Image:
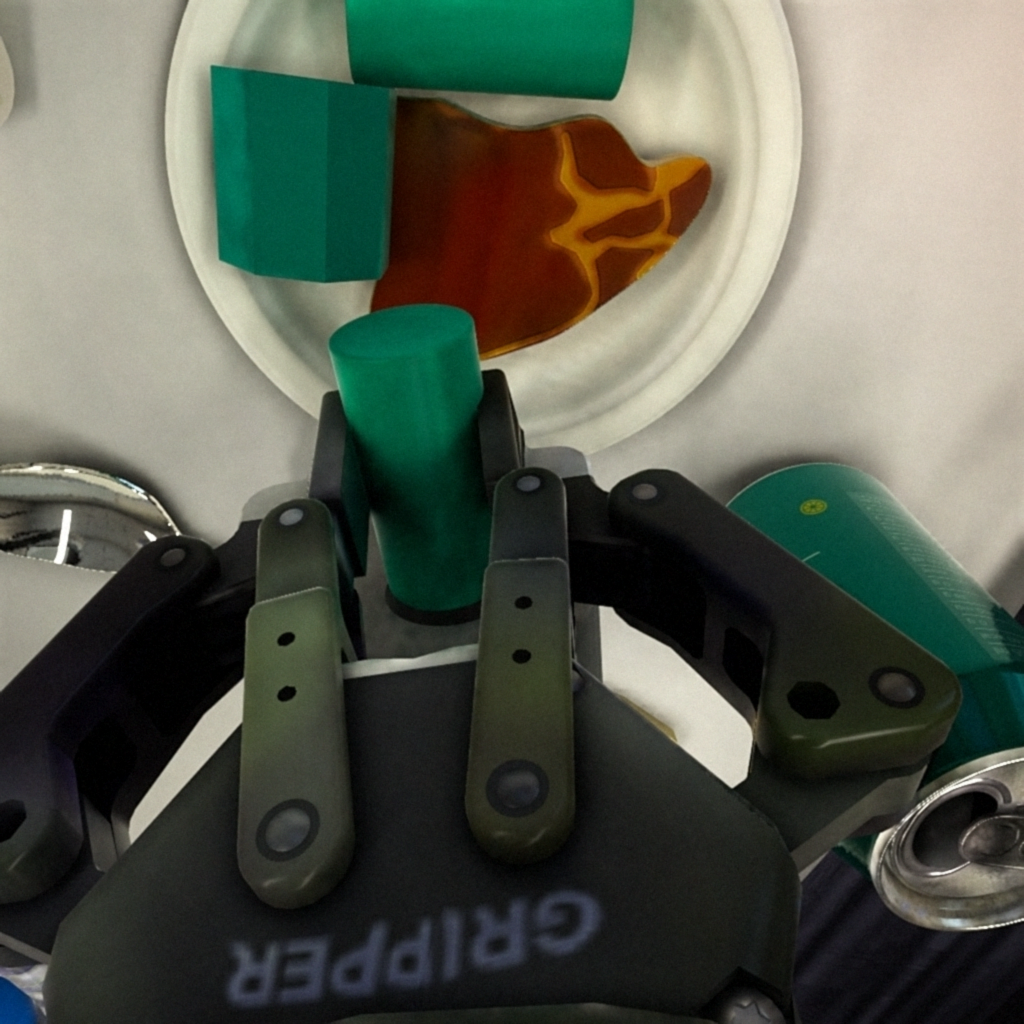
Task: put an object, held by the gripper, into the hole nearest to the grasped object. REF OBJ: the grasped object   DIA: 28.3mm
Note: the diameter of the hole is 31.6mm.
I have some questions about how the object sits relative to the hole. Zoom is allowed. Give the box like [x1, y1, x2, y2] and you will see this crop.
[230, 330, 670, 770]
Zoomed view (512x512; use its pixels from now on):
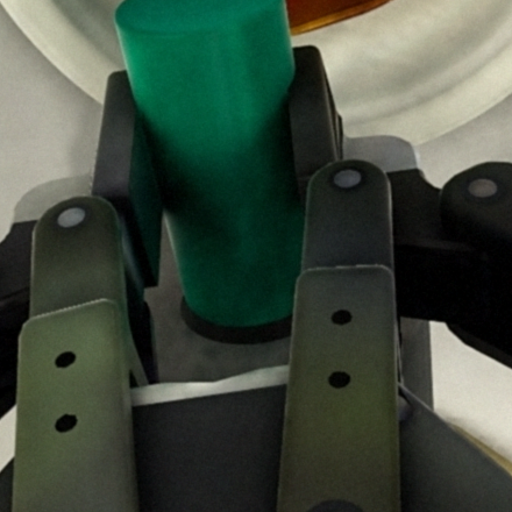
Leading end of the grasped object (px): (254, 281)
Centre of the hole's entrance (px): (258, 296)
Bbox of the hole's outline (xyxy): [180, 254, 335, 344]
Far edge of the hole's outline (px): (251, 255)
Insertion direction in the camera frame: [0.09, 0.87, 0.49]
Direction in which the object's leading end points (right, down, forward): [0.11, 0.82, 0.55]
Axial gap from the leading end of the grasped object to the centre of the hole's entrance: 3.5 mm
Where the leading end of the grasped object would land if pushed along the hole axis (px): (256, 295)
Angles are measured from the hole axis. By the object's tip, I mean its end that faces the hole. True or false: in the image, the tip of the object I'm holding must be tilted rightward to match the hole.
False
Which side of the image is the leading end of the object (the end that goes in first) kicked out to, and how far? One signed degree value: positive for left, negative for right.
-2°
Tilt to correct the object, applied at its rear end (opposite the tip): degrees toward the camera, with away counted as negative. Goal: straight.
-4°
